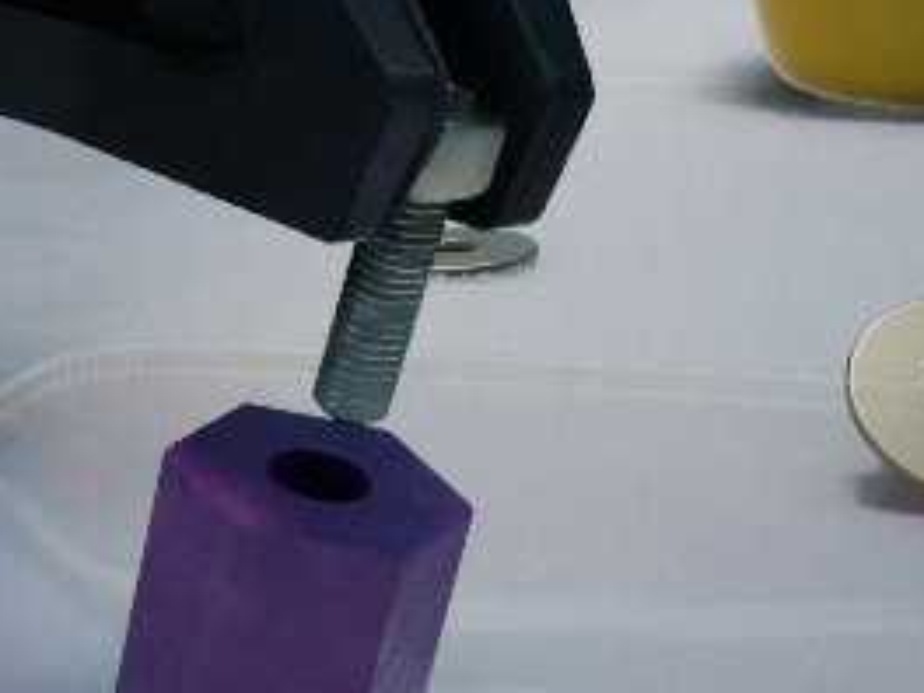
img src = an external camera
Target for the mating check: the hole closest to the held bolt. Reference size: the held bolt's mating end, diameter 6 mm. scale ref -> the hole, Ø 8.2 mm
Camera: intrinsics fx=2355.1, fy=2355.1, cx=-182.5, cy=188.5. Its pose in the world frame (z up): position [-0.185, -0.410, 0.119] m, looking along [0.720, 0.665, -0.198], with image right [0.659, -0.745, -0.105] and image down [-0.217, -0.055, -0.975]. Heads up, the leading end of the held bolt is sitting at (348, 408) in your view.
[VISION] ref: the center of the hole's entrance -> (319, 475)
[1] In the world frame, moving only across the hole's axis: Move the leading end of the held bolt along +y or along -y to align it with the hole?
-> +y
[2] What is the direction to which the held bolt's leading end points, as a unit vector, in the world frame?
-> [0.05, 0.36, -0.93]
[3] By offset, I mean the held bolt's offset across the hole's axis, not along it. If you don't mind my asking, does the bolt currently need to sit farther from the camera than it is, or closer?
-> farther
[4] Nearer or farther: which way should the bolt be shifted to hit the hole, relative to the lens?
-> Farther
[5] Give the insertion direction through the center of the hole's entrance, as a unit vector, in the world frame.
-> [0.00, 0.30, -0.95]
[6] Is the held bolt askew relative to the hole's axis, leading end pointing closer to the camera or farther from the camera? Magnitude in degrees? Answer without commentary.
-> Farther, 4°
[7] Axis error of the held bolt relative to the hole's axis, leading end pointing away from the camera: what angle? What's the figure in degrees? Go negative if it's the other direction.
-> +4
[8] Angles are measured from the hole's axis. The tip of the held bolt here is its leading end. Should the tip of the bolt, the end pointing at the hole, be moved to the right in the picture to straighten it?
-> Yes
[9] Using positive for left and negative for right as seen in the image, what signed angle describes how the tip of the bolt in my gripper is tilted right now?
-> 2°
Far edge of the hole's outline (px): (324, 452)
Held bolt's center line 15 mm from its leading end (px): (397, 240)
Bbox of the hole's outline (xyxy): [267, 449, 371, 503]
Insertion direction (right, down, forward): [-0.12, 0.91, 0.39]
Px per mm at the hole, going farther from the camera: 5.8
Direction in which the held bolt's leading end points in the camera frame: [-0.14, 0.88, 0.46]
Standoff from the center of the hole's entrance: 7.1 mm
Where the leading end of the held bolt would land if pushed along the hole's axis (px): (329, 488)
